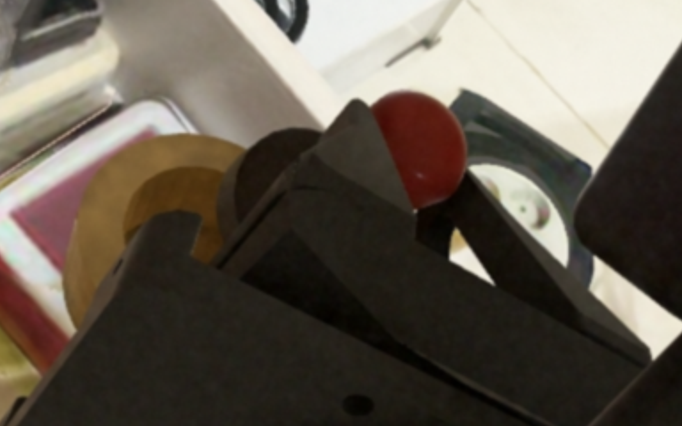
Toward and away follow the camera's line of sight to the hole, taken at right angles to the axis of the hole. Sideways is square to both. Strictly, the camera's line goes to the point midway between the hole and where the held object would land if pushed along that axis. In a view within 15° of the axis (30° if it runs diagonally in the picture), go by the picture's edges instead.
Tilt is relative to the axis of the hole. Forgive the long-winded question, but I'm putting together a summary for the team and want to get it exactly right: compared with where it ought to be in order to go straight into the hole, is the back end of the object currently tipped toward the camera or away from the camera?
Toward
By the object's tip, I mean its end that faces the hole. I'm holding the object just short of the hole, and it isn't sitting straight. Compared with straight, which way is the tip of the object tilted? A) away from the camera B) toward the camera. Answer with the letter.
A
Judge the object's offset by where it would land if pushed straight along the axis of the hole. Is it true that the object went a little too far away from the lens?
No
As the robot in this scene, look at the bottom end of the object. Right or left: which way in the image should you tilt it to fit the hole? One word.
right
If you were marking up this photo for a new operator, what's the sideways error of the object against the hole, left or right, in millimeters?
Right, 19.9 mm
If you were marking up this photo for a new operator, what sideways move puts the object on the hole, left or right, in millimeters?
Left, 19.9 mm
